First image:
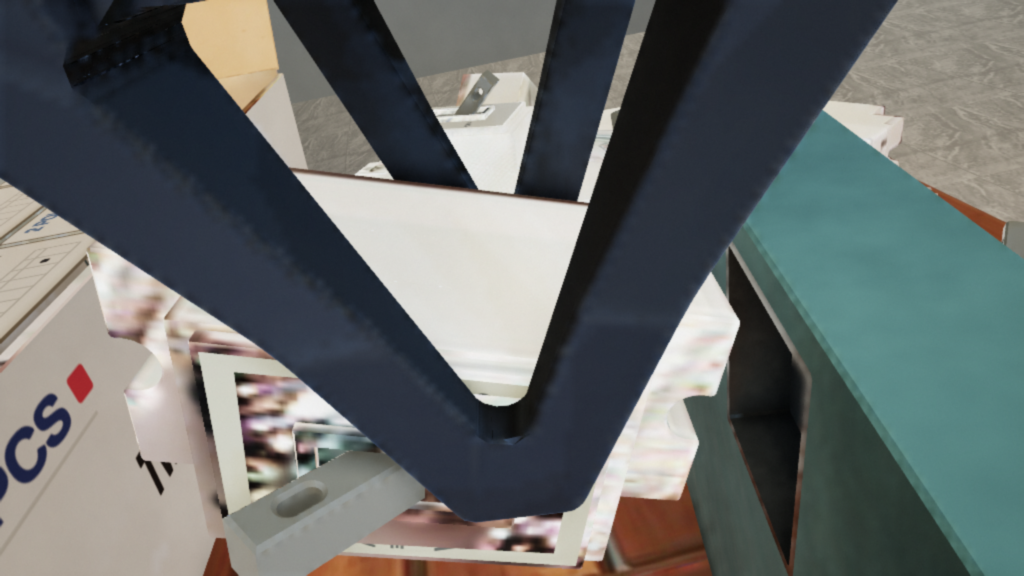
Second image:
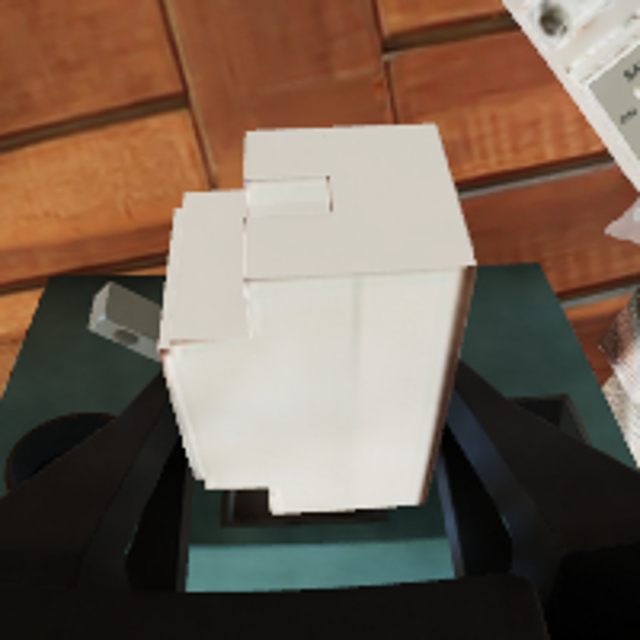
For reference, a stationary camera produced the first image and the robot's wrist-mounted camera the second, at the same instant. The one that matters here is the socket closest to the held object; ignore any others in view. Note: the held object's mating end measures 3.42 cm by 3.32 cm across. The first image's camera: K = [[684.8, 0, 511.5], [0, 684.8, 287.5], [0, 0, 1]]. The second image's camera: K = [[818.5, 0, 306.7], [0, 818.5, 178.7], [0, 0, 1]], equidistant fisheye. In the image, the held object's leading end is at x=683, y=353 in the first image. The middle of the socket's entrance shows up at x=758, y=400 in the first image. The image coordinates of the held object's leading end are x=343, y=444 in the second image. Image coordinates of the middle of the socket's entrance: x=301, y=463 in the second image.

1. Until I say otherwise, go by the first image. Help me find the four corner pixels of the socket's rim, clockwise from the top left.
x=728, y=244, x=805, y=378, x=791, y=574, x=728, y=413
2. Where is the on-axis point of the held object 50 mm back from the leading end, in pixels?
x=367, y=325
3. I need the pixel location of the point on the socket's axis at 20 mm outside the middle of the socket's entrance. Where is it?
x=623, y=415
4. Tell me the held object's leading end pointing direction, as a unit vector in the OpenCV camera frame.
[0.99, 0.09, 0.07]
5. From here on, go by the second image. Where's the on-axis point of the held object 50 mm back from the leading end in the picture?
x=346, y=309
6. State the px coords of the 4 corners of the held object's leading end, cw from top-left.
x=269, y=386, x=407, y=378, x=425, y=506, x=272, y=516
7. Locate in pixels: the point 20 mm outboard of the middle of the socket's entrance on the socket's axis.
x=300, y=402
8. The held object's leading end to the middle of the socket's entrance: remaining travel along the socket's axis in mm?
8.9 mm
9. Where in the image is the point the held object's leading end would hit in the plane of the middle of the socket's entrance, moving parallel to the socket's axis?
x=342, y=471
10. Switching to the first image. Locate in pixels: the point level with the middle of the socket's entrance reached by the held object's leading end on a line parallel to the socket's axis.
x=740, y=347
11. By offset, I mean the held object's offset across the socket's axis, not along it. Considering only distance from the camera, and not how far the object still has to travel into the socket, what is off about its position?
It is too far from the camera
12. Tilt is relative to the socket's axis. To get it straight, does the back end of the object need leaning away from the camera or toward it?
Away from the camera
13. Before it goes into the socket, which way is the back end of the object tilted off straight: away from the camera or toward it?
The back end is tilted 11° toward the camera.
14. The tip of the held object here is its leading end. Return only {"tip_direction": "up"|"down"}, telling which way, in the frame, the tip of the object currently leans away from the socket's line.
{"tip_direction": "down"}
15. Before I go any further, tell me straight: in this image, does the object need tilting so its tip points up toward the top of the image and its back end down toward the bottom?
Yes
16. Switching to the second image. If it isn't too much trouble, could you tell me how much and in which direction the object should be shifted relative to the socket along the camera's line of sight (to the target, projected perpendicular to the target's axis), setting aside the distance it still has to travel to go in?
2.4 mm away from the camera
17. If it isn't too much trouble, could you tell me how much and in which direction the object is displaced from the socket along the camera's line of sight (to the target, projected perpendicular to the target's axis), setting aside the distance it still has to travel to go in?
2.4 mm toward the camera
